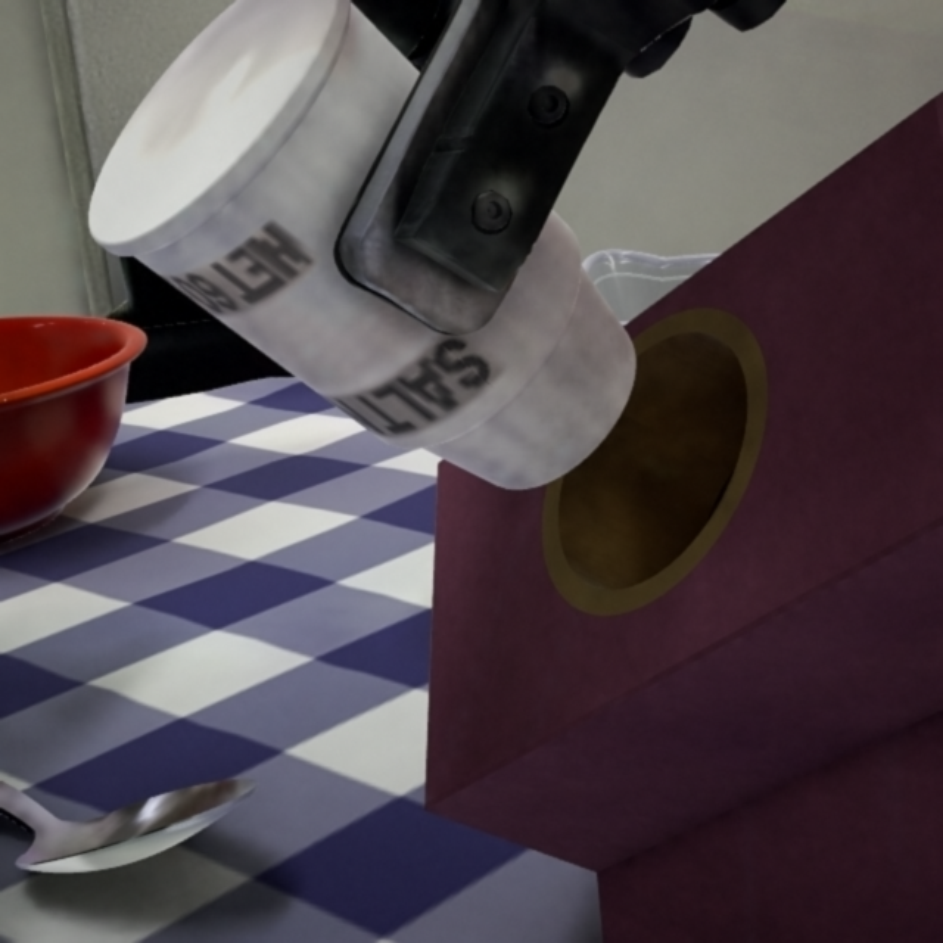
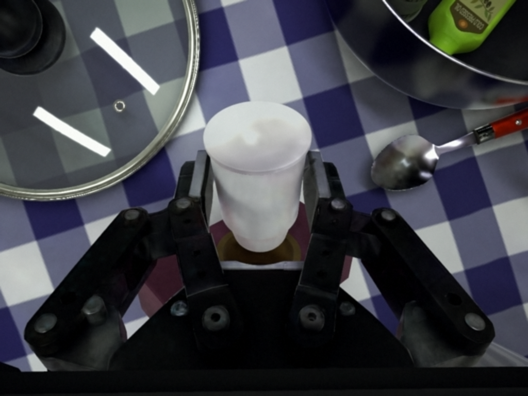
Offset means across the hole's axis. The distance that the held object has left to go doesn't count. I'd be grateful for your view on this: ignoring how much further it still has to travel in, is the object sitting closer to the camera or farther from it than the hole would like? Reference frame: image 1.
farther
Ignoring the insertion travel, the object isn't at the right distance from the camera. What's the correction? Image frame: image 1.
Bring it closer to the camera.
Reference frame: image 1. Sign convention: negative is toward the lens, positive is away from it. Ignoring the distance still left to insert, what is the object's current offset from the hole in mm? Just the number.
1
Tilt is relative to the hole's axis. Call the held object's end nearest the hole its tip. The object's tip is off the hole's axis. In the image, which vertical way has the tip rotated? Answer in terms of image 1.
Down
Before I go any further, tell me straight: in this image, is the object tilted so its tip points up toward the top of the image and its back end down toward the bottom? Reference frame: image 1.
No
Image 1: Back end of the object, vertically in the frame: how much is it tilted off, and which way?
12°, up
